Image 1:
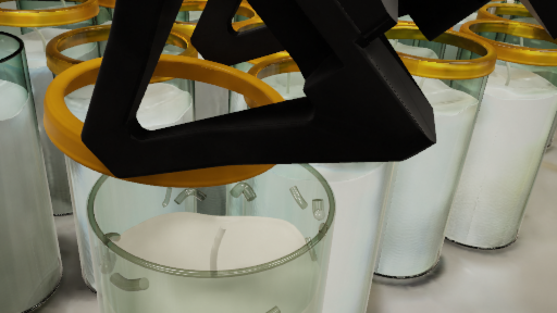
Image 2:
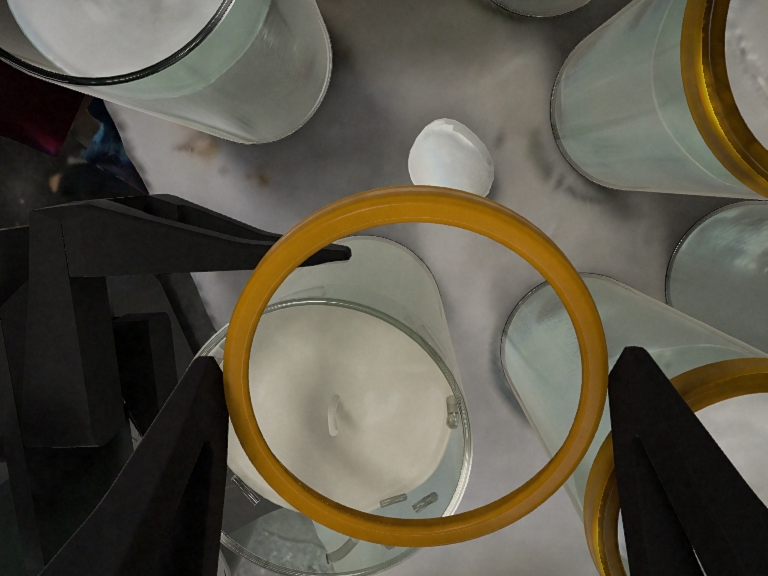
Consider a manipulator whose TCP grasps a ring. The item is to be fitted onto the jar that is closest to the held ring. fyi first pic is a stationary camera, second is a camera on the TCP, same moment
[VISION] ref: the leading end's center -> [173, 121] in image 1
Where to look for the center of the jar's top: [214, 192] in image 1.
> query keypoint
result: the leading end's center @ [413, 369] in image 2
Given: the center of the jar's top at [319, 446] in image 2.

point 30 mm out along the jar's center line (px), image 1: [215, 94]
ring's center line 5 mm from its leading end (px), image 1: [174, 107]
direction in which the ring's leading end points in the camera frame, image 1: [-0.17, 0.86, 0.49]
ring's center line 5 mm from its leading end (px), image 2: [413, 379]
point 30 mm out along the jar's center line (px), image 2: [296, 518]
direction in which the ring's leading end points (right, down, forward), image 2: [0.03, -0.29, 0.96]
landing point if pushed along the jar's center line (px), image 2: [412, 356]
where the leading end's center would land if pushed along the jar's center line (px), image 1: [174, 147]

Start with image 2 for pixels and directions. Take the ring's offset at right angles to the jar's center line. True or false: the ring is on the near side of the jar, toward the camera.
True

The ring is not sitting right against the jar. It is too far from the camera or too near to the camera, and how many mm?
Too near to the camera, by 25 mm.

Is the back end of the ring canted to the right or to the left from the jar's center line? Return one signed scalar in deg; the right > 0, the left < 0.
1.9

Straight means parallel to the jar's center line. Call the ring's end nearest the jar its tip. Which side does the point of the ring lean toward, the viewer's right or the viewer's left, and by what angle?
The viewer's left, 1.9°

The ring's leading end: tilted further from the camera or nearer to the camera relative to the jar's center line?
nearer

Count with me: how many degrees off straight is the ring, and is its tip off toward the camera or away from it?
6.2 degrees, toward the camera.

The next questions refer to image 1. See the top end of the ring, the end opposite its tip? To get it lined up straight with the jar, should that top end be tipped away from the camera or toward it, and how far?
Away from the camera, 1.8 degrees.

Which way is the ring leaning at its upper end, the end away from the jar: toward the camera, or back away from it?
Toward the camera
